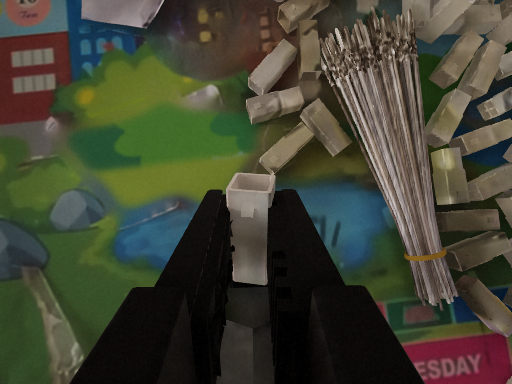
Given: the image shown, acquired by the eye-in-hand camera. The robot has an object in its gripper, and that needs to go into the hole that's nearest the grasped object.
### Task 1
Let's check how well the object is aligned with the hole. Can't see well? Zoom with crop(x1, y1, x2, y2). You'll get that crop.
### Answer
crop(170, 160, 340, 330)
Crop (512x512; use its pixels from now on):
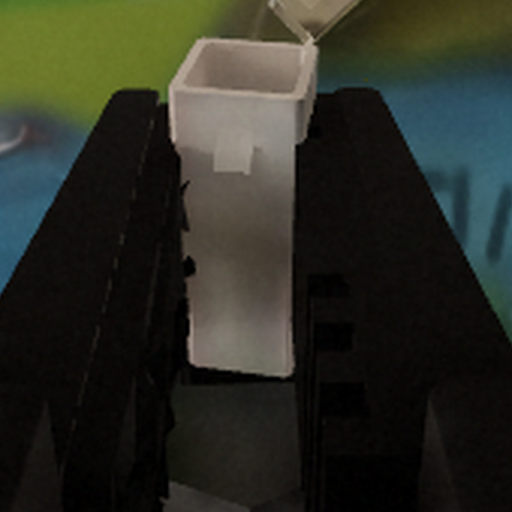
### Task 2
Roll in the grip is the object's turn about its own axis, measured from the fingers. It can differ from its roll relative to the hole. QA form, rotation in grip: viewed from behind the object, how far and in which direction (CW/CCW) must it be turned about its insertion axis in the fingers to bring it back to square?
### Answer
10° CCW
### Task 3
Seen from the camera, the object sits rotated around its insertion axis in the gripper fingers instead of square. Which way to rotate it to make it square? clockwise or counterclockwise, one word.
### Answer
counterclockwise
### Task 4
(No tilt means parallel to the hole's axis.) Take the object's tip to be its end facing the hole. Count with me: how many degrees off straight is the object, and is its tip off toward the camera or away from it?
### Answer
17 degrees, away from the camera.
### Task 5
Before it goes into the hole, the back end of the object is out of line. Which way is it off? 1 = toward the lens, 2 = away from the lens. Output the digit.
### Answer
1
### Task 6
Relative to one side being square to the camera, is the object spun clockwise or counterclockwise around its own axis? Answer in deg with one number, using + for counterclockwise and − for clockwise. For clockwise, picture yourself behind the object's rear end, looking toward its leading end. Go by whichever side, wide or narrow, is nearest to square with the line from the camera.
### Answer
-11
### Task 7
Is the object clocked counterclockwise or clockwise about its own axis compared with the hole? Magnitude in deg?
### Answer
Clockwise, 11°
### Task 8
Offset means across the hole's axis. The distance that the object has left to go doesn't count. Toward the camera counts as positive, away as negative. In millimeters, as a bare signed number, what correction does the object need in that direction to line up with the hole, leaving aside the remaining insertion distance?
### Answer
-2.2
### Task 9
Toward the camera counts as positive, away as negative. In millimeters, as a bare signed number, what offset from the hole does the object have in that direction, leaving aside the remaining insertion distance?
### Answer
2.2
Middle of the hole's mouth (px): (245, 349)
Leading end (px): (248, 334)
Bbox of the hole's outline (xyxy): [174, 319, 317, 385]
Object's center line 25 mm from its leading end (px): (247, 78)
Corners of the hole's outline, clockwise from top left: (183, 322), (305, 319), (317, 382), (174, 385)
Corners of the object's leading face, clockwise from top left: (210, 296), (304, 306), (291, 378), (187, 365)
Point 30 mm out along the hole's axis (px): (241, 20)
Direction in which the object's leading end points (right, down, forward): [0.00, 0.89, 0.45]
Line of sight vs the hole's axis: 63°
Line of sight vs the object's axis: 47°
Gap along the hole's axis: 2.5 mm
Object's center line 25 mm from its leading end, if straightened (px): (245, 52)
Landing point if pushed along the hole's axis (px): (248, 361)
